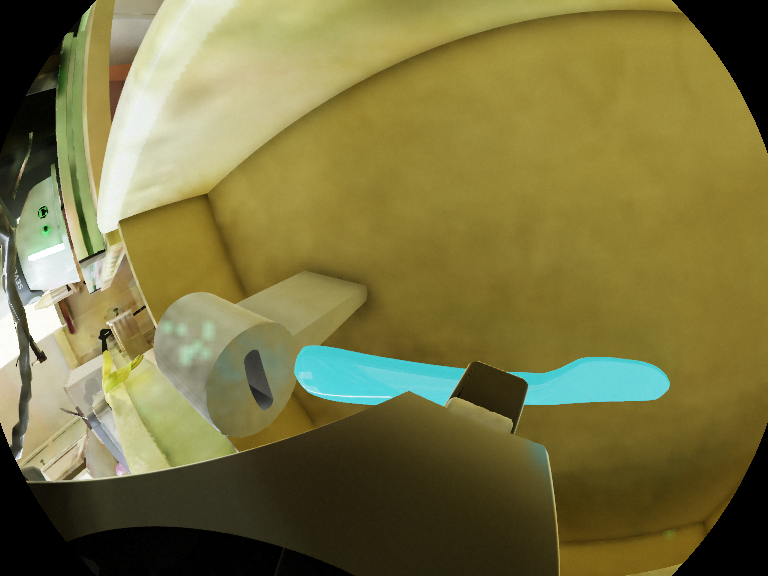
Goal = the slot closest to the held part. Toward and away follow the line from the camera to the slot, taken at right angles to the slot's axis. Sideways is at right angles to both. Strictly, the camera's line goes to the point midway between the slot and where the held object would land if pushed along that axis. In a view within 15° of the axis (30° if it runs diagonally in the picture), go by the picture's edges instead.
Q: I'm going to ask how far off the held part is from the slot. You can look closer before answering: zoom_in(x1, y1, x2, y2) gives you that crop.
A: zoom_in(220, 220, 540, 540)
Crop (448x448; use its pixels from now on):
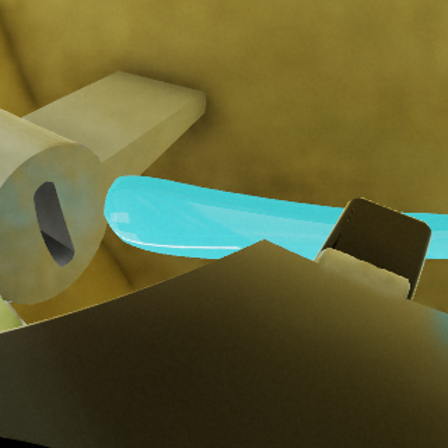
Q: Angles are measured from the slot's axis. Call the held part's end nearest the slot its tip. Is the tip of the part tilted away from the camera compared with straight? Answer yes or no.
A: no
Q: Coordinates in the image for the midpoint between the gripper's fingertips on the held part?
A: [377, 247]
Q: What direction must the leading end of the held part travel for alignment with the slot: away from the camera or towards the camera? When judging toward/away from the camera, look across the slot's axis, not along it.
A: Towards
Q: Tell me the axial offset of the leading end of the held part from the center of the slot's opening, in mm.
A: 5.7 mm
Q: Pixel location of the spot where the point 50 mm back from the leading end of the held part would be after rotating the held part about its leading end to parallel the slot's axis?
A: [280, 282]
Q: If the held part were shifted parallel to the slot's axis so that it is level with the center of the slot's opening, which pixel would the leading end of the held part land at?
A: [92, 202]
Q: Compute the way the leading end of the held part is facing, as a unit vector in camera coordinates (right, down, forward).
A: [-0.99, -0.08, 0.12]
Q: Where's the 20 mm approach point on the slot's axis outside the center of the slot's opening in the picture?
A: [111, 262]
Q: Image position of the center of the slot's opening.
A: [54, 228]
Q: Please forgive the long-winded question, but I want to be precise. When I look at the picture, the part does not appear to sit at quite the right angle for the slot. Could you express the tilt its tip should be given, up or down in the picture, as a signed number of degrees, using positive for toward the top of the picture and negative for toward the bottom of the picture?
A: +15°
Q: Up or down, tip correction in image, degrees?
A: Up 15°
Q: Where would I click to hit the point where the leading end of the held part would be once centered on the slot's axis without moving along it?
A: [68, 237]
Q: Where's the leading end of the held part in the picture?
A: [107, 209]
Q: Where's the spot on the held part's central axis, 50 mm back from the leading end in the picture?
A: [293, 235]
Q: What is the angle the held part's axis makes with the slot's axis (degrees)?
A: 18°
